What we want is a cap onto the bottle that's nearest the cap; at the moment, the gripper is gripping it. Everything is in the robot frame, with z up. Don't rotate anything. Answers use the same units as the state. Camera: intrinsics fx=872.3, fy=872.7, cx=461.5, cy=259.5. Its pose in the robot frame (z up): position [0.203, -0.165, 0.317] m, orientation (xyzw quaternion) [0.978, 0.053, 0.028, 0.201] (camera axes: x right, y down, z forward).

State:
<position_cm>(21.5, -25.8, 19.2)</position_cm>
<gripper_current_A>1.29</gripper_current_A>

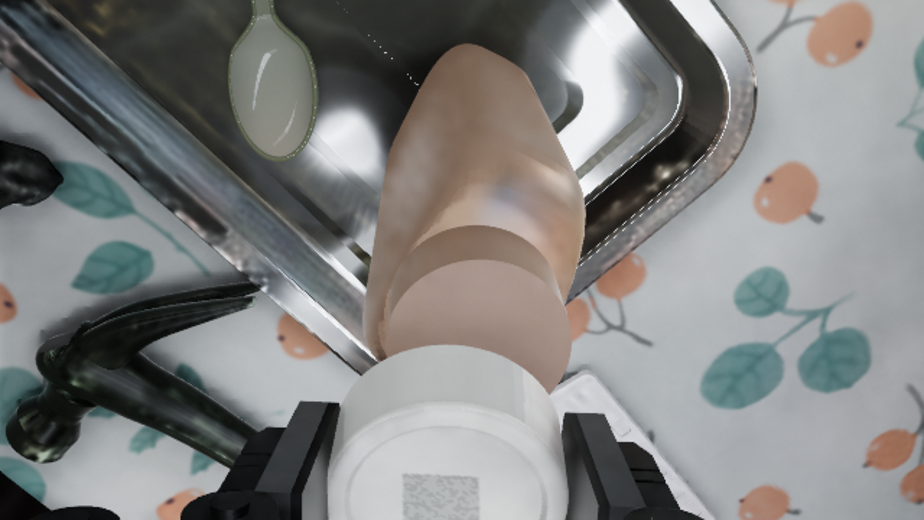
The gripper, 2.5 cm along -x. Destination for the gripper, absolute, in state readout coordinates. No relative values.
(19.0, -25.8, 19.2)
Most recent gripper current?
1.29 A
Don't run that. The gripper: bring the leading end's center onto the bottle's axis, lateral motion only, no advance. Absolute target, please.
(22.0, -24.7, 19.2)
